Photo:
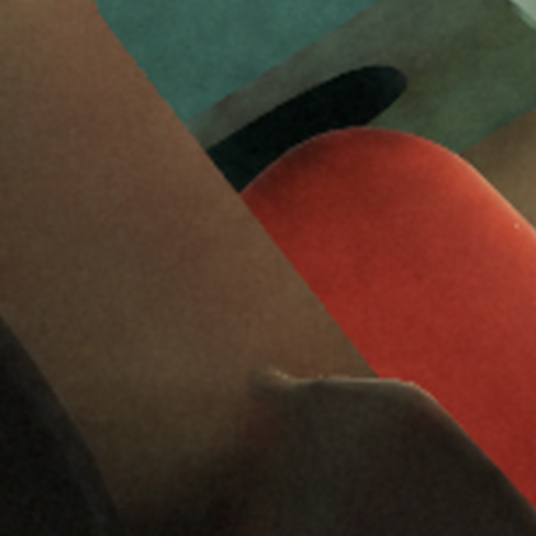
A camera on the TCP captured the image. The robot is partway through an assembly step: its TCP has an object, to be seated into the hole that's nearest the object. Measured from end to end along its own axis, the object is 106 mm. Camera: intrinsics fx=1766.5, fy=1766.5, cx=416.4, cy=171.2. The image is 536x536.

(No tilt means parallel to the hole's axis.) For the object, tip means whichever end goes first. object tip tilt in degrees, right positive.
-9.1

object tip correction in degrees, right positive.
9.1

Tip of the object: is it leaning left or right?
Left.

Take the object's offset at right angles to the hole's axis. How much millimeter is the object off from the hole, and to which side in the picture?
0.9 mm to the right

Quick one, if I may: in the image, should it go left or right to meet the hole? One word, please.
left

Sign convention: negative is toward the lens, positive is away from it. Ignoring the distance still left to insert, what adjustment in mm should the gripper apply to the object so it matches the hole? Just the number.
-2.0

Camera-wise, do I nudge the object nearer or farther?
nearer

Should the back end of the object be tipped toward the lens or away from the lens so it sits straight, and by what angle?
Away from the lens, 7.2°

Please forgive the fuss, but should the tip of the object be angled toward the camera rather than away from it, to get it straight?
Yes

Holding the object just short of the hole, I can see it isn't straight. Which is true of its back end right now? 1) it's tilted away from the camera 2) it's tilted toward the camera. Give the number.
2
